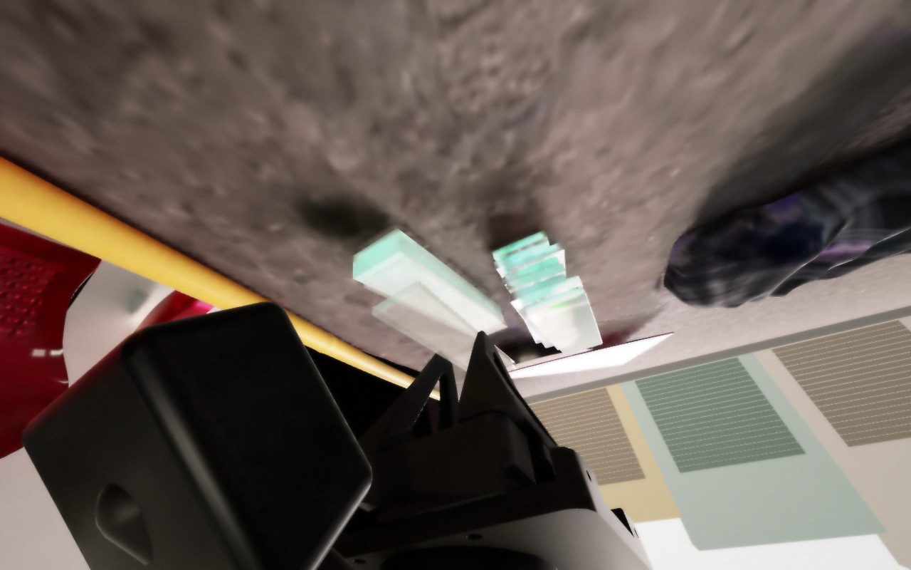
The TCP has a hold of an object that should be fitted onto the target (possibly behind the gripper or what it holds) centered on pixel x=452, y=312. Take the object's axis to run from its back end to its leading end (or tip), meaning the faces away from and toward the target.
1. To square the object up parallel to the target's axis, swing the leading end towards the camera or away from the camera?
Towards

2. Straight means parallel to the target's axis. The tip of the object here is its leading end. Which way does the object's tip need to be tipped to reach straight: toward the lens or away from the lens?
Toward the lens, by 12°.

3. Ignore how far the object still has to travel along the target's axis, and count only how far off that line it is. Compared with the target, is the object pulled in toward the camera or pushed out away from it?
Pushed out

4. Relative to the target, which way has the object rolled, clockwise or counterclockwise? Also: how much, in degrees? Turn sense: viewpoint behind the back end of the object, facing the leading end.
1 degree clockwise

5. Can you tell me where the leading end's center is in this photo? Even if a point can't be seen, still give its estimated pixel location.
(458, 340)

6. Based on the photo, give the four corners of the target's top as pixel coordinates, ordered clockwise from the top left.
(362, 287), (408, 262), (508, 327), (476, 339)

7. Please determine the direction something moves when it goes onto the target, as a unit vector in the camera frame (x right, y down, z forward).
[-0.17, -0.84, 0.51]

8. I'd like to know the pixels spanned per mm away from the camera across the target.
0.7

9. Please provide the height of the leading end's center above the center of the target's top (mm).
16

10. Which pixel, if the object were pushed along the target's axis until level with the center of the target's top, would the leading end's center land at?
(454, 317)
